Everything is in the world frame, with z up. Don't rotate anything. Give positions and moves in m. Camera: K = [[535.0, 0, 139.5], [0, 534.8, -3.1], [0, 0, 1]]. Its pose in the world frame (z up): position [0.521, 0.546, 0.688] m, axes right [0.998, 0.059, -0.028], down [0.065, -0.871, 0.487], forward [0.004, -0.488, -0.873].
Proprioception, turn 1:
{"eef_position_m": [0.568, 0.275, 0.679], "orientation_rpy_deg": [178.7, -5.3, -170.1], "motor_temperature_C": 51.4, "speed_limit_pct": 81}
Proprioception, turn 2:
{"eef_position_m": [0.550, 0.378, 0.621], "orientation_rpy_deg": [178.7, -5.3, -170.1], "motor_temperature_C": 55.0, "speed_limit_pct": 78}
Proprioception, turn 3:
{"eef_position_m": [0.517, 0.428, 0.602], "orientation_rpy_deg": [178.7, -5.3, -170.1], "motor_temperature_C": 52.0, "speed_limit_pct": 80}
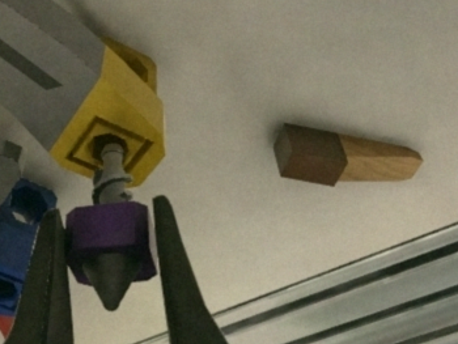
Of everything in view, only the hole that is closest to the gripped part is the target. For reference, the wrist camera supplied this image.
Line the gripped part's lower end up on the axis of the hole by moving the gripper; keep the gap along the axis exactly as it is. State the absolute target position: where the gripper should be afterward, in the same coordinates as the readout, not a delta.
[0.515, 0.424, 0.602]
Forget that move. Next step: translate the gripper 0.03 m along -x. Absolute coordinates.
[0.487, 0.428, 0.602]
